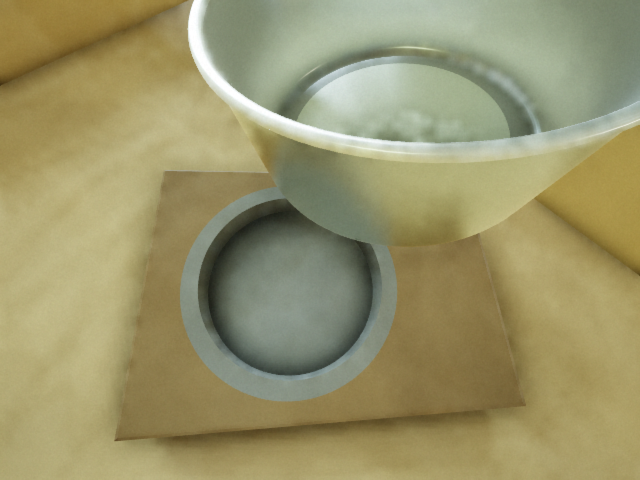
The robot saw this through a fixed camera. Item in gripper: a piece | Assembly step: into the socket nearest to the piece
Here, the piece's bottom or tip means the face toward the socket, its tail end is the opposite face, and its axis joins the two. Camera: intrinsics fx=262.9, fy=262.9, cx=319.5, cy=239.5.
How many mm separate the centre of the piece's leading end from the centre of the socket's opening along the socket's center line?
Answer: Can't tell exactly from nearly end-on: about 33 to 44 mm. A look from the side would help.
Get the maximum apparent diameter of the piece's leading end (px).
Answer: 271 px
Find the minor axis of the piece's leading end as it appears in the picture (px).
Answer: 196 px
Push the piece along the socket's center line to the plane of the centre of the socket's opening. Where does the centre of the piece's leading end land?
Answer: [352, 215]
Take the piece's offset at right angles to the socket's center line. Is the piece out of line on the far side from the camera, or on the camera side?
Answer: On the far side from the camera, 28.1 mm.
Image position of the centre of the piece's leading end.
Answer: [394, 132]
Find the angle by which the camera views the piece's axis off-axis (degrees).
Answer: 47°
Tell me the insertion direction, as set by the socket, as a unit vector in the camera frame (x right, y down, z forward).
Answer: [-0.10, 0.34, 0.93]
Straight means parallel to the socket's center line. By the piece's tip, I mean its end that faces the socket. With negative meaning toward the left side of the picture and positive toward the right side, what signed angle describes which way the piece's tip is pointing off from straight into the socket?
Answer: +13°
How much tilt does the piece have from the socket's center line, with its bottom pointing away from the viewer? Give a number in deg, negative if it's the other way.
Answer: -1
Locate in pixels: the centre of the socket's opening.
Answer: [293, 278]
